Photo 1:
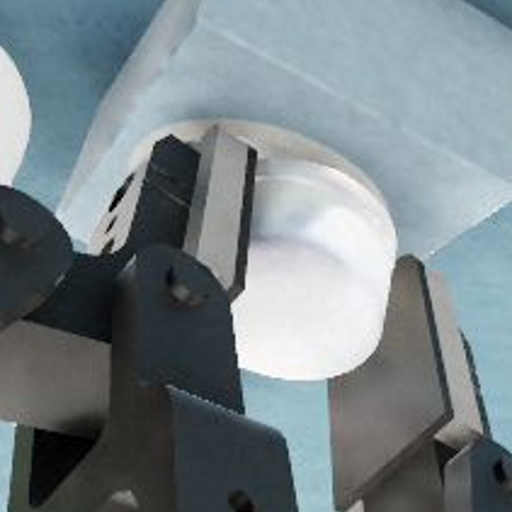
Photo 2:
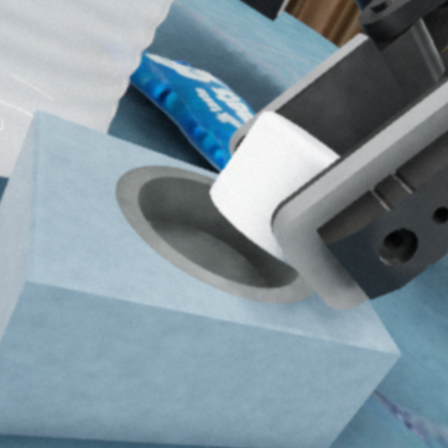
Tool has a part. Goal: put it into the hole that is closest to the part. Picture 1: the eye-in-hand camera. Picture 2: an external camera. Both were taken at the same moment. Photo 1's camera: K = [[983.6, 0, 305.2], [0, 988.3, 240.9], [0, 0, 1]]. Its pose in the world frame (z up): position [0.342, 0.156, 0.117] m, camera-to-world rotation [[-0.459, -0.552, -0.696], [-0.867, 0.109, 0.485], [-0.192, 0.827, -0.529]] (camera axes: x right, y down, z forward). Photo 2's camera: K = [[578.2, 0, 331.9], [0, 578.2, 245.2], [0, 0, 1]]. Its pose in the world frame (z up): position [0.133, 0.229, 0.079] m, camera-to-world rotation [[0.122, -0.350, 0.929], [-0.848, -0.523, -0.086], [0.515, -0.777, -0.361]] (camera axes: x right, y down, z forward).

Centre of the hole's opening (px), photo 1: (258, 207)
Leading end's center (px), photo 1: (301, 227)
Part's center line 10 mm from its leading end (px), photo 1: (288, 274)
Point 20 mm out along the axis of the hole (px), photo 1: (229, 315)
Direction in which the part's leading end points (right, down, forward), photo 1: [0.18, -0.71, 0.69]
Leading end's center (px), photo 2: (272, 234)
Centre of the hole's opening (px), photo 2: (224, 228)
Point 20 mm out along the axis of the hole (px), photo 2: (272, 143)
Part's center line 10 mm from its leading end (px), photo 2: (303, 194)
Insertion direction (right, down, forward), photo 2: [-0.52, 0.78, 0.36]
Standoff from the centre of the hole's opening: 0.47 cm
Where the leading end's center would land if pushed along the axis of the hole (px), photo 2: (261, 252)
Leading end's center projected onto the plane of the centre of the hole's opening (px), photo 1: (306, 202)

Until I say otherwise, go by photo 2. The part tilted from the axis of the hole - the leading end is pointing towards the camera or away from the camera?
Towards

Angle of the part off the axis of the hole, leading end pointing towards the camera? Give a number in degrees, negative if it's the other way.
9

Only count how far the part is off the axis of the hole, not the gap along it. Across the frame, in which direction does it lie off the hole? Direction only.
right

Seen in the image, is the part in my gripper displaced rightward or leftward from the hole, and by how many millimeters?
Rightward, 8.6 mm

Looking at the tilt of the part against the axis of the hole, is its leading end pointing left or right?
Left

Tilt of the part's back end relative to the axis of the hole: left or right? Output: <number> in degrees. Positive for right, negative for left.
6

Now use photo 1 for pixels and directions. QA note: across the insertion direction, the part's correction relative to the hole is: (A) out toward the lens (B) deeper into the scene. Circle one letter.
B

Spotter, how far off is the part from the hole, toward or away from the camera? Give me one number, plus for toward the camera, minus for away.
+4.7 mm
